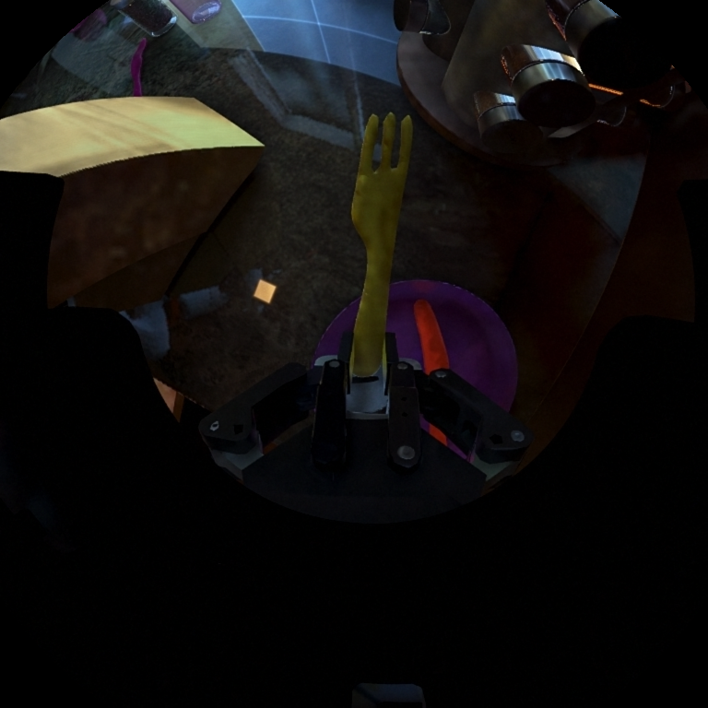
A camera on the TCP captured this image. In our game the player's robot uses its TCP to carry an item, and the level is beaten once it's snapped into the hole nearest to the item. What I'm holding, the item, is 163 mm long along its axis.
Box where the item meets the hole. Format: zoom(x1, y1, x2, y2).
zoom(310, 290, 430, 410)
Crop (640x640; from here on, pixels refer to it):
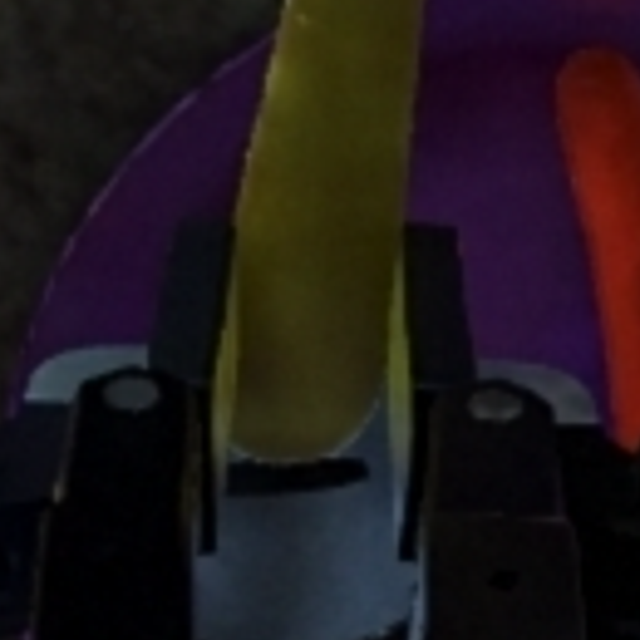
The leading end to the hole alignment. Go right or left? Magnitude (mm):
0.7 mm left
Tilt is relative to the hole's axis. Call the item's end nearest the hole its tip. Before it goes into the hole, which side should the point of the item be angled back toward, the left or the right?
It should be angled back toward the right.
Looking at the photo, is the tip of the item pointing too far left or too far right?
It's pointing too far left.
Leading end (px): (285, 459)
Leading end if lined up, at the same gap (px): (279, 461)
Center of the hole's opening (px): (280, 476)
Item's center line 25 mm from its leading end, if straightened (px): (277, 321)
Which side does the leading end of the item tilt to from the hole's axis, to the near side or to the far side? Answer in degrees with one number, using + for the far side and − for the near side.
1
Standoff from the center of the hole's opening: 3.1 mm
